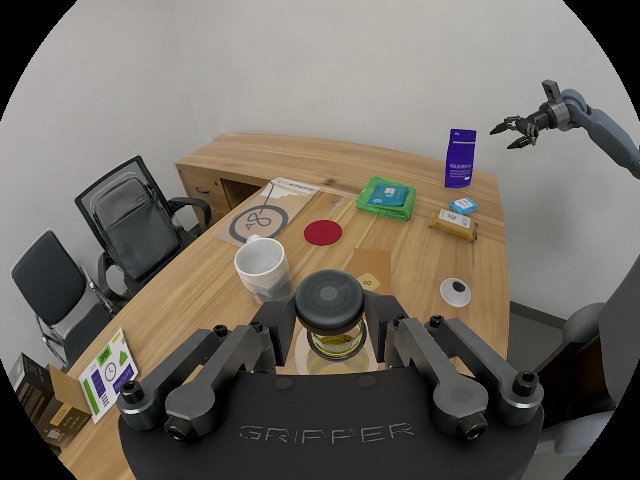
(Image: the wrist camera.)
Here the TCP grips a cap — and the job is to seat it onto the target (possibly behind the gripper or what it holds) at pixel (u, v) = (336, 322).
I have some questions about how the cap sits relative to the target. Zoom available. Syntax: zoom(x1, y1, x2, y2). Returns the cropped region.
zoom(270, 270, 380, 380)
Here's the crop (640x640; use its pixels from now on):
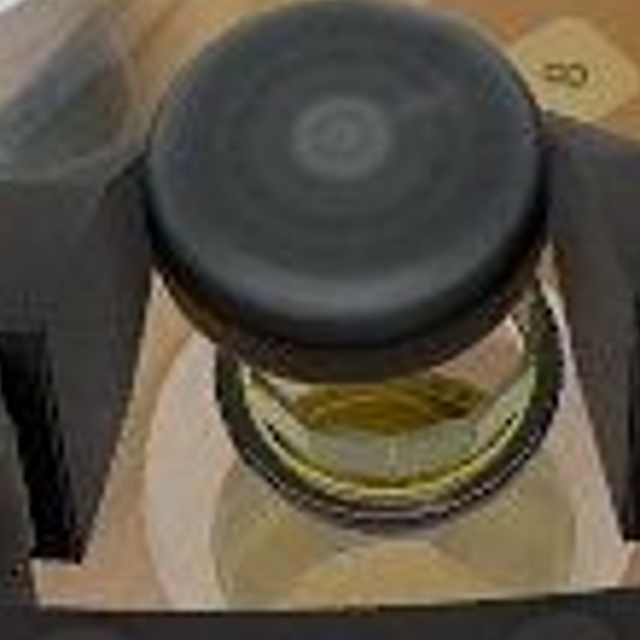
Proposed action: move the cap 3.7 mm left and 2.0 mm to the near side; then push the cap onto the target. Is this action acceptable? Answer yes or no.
No. That move goes the wrong way. Shift the cap 3.7 mm right and 2.0 mm to the near side. Then slide it straight on.
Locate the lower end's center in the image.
[349, 209]
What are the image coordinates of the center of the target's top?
[388, 304]
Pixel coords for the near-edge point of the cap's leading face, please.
[356, 390]
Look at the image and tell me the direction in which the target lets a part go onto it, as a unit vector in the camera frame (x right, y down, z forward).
[0.07, 0.74, 0.67]
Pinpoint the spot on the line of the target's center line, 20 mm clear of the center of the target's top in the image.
[386, 213]
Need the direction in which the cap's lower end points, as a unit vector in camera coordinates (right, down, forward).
[0.08, 0.74, 0.67]
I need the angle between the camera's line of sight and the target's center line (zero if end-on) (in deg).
27
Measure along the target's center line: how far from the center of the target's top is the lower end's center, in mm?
17.7 mm
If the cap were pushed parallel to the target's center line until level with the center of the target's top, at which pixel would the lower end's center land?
[354, 290]
